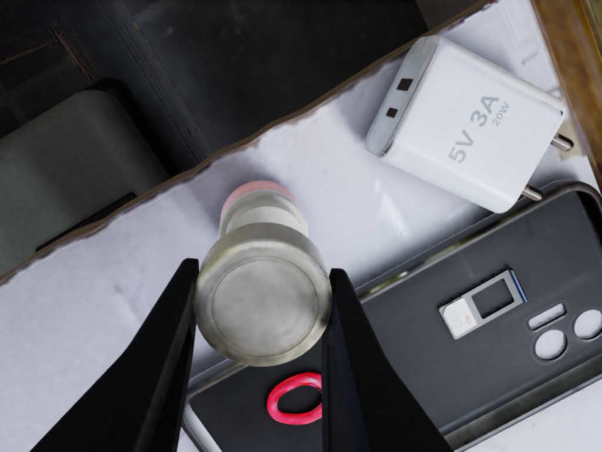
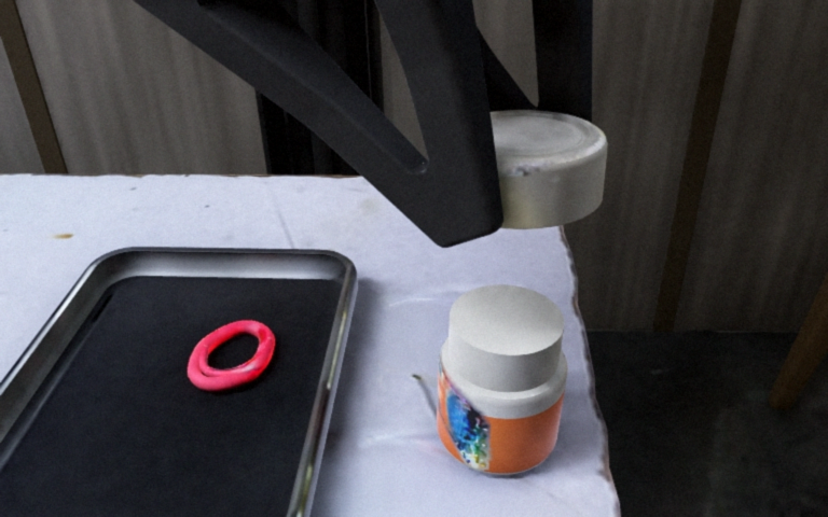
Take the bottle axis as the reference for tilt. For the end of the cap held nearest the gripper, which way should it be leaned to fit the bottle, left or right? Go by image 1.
right
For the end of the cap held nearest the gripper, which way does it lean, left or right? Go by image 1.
left
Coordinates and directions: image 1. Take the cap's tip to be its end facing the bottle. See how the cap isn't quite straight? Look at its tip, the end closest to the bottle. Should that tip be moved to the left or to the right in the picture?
Left
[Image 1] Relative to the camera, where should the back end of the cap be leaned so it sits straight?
Toward the camera
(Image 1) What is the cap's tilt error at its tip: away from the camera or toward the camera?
The tip is off by 4° toward the camera.
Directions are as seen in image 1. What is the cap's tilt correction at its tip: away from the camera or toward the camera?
The tip needs 4° away from the camera.
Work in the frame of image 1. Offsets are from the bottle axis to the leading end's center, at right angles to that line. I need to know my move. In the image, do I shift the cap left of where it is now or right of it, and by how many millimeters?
Right of it, 1.9 mm
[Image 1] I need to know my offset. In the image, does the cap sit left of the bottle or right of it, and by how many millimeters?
Left of it, 1.9 mm
